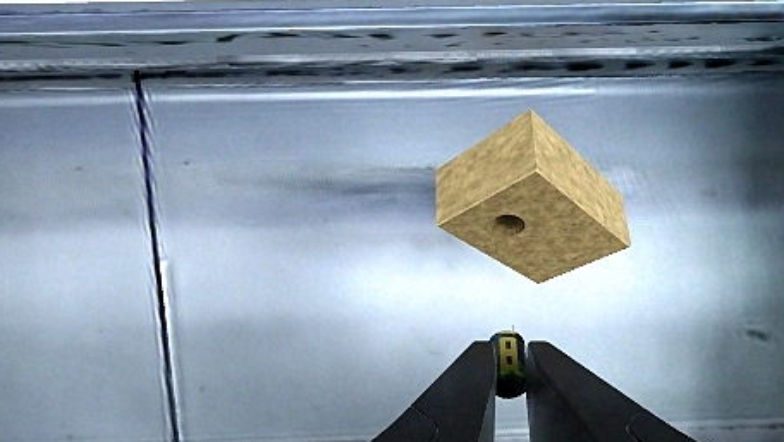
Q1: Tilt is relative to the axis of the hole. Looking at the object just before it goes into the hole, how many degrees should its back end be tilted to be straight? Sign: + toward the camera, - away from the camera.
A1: -26°
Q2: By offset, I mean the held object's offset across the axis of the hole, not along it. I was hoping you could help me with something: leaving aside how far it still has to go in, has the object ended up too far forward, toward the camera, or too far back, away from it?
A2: forward
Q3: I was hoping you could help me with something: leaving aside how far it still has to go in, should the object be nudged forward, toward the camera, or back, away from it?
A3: back
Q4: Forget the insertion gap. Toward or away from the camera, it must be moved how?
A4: Away from the camera
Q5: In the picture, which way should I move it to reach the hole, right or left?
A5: right
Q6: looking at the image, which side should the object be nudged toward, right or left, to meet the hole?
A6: right
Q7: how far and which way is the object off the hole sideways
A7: 1.8 mm left
